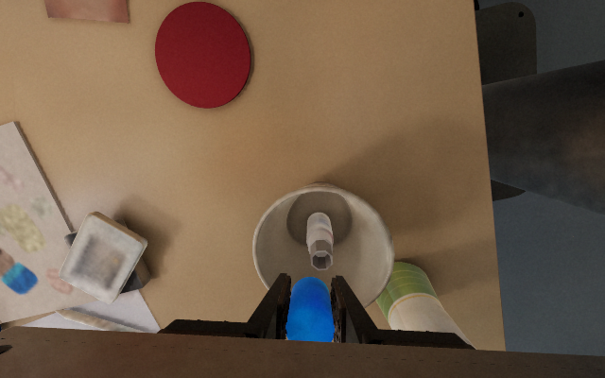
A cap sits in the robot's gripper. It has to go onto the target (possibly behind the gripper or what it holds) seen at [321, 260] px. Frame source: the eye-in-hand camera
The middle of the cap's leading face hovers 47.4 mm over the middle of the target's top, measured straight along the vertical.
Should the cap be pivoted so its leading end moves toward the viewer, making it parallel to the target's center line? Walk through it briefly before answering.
If it were straight, the cap would be seen about 37° from end-on
It's seen about 26° from end-on
Its back end leans 37 - 26 = 11° toward the viewer, so its leading end points away from the viewer
=> Yes
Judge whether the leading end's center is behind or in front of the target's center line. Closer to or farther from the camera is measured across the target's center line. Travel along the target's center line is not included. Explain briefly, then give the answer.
Leading end at (310, 295), target at (321, 260)
Gap along the axis ≈ 47.4 mm
Pushed straight on, it lands at (310, 256)
Its miss has a component of 4.2 px toward the viewer
Scale that way ≈ 1.12 px/mm
Offset = 4.2 / 1.12 = 3.8 mm
=> In front
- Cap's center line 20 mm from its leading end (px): (310, 312)
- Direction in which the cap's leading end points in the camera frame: [0.03, -0.06, 1.00]
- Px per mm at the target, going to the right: 1.2
